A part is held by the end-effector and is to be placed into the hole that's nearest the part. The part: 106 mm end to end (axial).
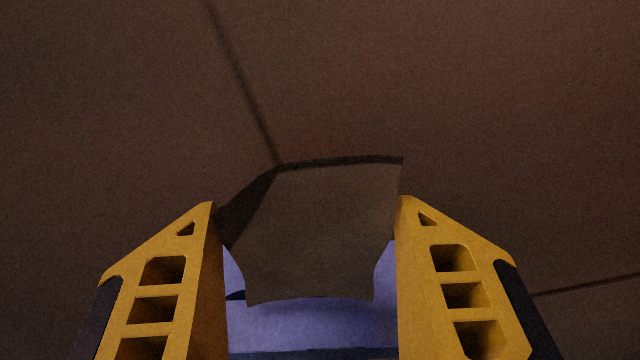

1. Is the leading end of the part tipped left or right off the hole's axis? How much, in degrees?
1° right

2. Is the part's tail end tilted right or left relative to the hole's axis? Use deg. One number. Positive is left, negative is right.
+1

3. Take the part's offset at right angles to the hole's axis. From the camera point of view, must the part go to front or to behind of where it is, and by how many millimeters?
To behind, 6 mm

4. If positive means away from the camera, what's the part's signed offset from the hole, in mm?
-6 mm

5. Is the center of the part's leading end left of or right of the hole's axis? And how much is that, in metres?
0.010 m right

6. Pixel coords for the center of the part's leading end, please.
[310, 300]

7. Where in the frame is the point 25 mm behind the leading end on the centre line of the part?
[310, 279]

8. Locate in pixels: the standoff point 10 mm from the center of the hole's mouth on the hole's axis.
[287, 283]

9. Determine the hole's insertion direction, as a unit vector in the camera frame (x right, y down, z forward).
[-0.04, 0.57, 0.82]

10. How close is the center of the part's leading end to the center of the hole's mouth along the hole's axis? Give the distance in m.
0.005 m

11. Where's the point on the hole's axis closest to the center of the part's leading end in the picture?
[288, 287]

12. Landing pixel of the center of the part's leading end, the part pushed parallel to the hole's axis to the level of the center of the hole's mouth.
[309, 304]

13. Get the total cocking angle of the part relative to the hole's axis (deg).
1
